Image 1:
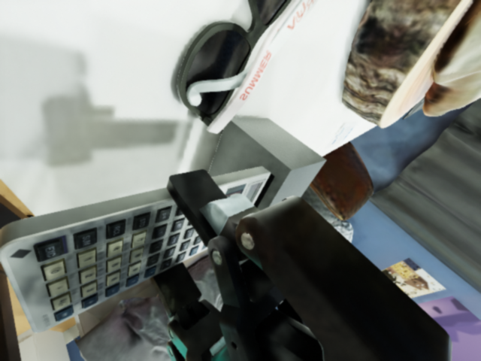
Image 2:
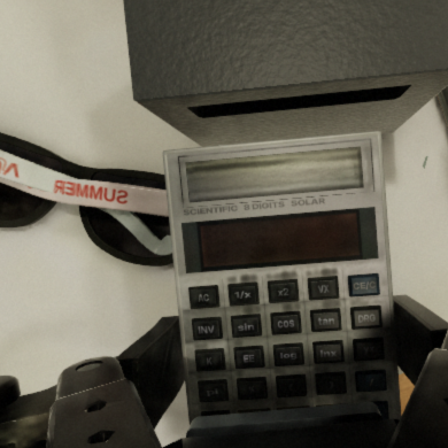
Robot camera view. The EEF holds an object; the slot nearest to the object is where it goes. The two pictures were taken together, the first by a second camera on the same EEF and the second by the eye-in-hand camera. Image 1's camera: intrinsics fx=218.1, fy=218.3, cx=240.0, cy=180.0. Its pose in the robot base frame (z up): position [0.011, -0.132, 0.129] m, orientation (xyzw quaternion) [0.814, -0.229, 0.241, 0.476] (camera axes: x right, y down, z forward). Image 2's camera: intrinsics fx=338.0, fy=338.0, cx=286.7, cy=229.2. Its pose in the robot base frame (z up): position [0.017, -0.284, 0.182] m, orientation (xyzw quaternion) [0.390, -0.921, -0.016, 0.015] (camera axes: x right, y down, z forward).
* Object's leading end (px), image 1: (248, 202)
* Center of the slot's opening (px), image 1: (251, 203)
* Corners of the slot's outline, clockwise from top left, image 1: (263, 166), (274, 176), (242, 234), (233, 224)
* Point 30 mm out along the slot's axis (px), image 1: (227, 213)
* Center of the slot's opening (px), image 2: (297, 102)
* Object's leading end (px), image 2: (271, 143)
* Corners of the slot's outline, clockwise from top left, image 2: (186, 107), (412, 84), (399, 98), (198, 118)
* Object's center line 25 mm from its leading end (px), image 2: (277, 218)
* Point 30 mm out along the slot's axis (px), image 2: (305, 190)
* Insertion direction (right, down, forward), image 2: [-0.09, -1.00, -0.04]
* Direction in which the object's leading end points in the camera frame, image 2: [-0.08, -1.00, -0.04]
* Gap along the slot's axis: 13.7 mm
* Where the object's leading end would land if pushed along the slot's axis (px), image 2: (267, 101)
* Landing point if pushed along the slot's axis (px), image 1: (259, 198)
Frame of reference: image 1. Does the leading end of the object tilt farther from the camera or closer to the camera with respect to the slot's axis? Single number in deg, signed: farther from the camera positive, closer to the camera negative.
0
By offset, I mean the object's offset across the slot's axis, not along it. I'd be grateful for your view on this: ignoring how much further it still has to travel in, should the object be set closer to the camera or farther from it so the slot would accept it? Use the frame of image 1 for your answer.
farther
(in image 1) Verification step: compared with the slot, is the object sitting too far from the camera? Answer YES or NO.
NO
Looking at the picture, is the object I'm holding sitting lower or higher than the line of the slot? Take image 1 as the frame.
higher
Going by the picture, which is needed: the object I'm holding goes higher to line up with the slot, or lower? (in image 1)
lower
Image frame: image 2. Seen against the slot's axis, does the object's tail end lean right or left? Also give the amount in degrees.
0°
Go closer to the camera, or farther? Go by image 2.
Farther.
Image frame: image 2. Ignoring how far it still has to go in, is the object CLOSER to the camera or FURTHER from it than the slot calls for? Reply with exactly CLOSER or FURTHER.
CLOSER
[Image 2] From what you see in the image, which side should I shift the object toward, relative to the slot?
The right
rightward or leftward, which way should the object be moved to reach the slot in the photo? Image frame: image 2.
rightward
